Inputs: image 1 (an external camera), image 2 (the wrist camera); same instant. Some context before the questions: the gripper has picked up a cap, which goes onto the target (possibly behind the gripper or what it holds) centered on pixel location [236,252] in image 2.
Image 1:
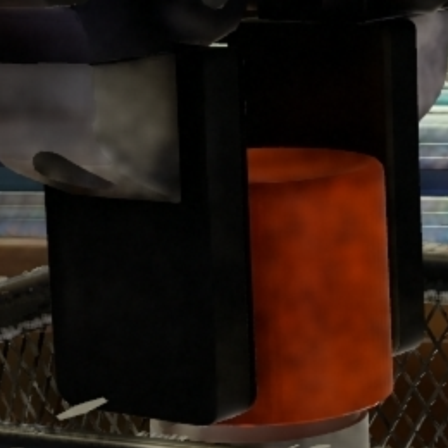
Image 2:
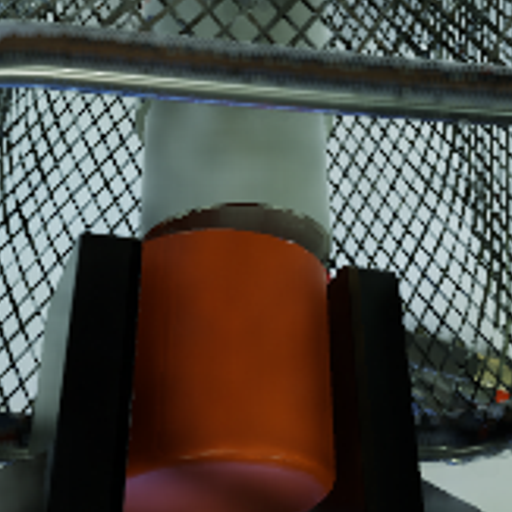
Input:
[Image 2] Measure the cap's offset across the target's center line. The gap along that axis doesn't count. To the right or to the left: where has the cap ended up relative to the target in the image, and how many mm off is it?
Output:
To the left, 2.5 mm
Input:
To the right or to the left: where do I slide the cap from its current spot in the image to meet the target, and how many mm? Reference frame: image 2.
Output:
To the right, 2.5 mm
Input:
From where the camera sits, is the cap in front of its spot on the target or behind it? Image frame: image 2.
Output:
behind
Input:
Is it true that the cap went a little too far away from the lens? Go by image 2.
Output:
Yes
